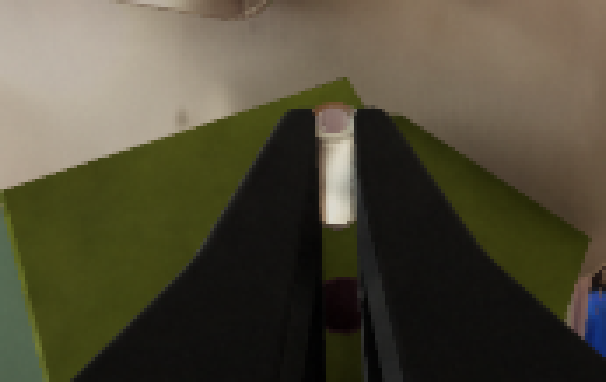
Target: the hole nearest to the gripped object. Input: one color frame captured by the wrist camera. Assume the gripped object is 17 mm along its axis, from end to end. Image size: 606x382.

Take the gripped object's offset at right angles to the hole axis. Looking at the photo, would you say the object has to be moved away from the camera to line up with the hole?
No
